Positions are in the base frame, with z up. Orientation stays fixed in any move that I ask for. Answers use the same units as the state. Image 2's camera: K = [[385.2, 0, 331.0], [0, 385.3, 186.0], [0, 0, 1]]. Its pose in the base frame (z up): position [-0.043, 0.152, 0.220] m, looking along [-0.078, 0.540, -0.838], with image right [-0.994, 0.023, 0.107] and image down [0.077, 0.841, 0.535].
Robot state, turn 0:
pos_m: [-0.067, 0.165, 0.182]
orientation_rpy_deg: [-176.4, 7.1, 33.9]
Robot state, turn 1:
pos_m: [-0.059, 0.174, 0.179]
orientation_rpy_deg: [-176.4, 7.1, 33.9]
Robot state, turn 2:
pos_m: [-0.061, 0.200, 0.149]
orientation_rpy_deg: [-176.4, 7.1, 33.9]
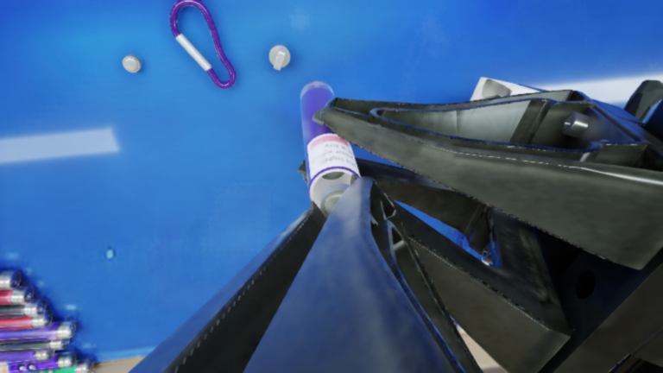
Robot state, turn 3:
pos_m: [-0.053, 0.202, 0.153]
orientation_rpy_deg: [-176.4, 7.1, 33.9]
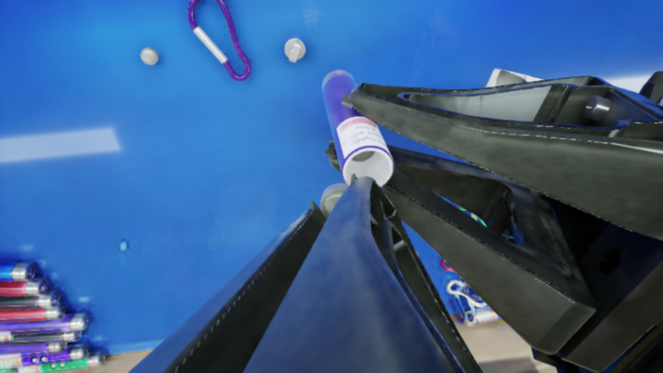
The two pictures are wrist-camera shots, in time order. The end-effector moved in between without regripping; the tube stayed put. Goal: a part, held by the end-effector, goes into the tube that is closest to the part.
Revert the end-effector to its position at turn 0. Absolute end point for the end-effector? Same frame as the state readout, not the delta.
[-0.067, 0.165, 0.182]
